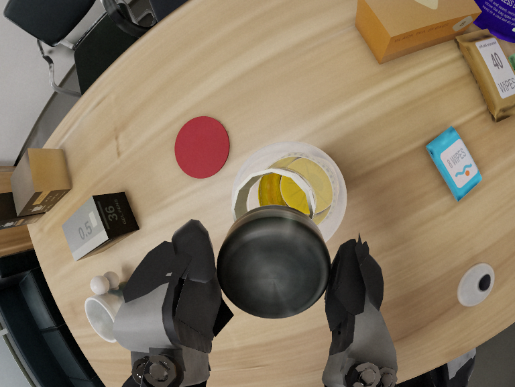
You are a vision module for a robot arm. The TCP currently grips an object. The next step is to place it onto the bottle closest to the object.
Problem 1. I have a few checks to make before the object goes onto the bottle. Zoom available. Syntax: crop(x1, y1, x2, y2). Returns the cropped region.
crop(150, 120, 390, 360)
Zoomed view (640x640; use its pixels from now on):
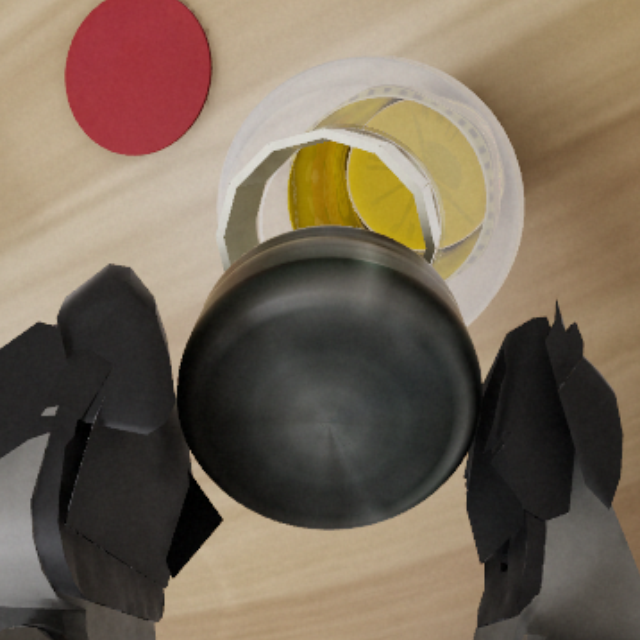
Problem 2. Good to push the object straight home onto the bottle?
Not yet. Swing the object's rear end 12° left and 8° up in the image, pivoting on its leading end. Move the object 3.0 mm left and 16.4 mm up in the image. Then guide it straight on.
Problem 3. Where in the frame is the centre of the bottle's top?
(321, 242)
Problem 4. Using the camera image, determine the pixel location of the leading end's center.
(330, 354)
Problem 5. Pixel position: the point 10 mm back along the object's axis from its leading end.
(329, 385)
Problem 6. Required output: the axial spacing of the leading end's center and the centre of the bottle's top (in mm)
5.7
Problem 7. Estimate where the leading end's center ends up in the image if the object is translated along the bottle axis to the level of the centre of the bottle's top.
(338, 343)
